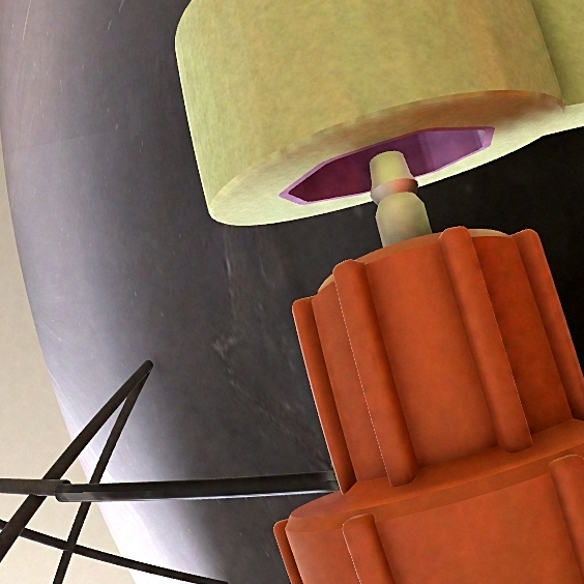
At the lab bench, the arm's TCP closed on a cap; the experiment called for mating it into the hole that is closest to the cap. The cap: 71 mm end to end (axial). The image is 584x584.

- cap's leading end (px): [386, 160]
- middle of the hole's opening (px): [389, 167]
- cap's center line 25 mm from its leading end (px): [423, 296]
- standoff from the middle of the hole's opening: 0.0030 m
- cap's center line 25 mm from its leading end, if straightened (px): [427, 298]
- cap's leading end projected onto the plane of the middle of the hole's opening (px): [381, 143]
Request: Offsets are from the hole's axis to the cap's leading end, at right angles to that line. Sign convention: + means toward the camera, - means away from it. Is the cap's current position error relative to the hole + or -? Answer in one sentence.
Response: The error is +.
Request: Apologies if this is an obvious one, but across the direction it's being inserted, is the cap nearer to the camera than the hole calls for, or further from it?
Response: nearer
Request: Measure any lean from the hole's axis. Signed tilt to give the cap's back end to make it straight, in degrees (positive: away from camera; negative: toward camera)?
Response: +14°
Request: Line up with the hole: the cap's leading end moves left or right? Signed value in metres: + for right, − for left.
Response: 0.0002
